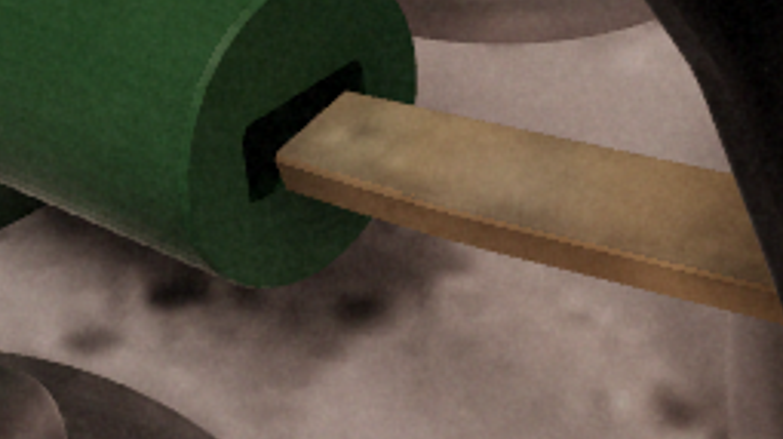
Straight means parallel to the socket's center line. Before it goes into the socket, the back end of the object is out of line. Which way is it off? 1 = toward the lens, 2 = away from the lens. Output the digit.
1
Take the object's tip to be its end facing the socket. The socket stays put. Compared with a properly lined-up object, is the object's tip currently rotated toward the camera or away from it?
The tip is rotated 6° away from the camera.
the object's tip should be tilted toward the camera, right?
yes
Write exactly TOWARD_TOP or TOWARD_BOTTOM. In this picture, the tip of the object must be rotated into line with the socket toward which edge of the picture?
TOWARD_TOP
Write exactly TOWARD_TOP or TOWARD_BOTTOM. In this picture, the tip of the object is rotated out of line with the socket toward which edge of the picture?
TOWARD_BOTTOM
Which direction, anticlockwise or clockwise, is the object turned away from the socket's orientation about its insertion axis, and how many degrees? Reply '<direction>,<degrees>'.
anticlockwise,10
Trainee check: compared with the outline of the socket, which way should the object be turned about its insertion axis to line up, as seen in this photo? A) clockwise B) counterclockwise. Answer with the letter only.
A
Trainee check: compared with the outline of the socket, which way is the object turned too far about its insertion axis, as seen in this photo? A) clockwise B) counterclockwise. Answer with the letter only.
B
